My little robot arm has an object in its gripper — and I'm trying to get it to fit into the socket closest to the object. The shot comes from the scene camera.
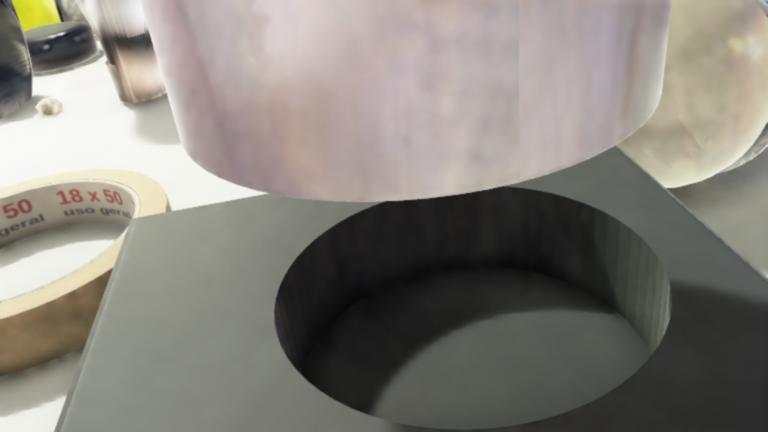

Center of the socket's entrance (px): (464, 278)
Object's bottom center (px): (413, 89)
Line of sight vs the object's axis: 70°
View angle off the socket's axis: 53°
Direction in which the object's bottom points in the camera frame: [0.11, 0.86, 0.50]
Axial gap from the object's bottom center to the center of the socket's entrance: 45 mm
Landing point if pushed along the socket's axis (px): (436, 293)
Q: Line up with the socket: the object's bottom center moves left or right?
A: Right
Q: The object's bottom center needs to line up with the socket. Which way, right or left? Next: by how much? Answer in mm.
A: Right, 6 mm
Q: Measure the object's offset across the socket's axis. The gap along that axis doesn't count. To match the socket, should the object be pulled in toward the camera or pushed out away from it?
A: Pushed out
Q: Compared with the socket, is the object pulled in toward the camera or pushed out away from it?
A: Pulled in
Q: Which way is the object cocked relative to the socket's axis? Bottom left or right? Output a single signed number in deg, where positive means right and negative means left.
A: -1
